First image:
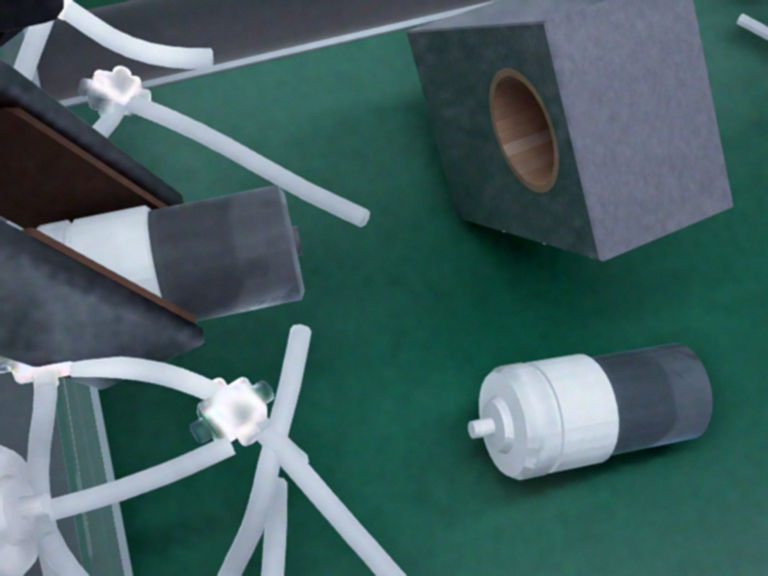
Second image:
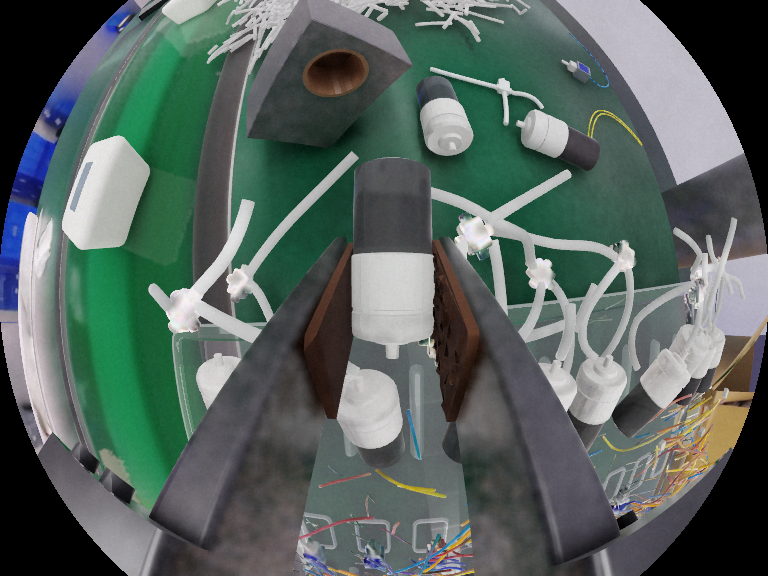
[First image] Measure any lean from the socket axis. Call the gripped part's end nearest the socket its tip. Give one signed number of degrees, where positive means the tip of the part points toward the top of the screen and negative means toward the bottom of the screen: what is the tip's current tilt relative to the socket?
-9
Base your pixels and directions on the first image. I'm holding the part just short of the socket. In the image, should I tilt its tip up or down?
Up
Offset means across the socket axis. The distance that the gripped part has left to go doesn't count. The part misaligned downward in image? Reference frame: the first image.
Yes
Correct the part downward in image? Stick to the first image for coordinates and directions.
No
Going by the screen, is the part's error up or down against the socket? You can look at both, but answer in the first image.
The error is down on the screen.
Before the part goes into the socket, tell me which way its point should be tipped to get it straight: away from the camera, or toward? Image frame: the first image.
Away
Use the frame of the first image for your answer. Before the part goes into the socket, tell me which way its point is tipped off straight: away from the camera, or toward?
Toward
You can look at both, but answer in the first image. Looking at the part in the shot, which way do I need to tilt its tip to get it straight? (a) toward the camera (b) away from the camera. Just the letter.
b
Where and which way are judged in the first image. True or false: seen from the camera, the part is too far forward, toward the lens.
True
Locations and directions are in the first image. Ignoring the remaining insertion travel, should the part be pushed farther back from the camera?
Yes.
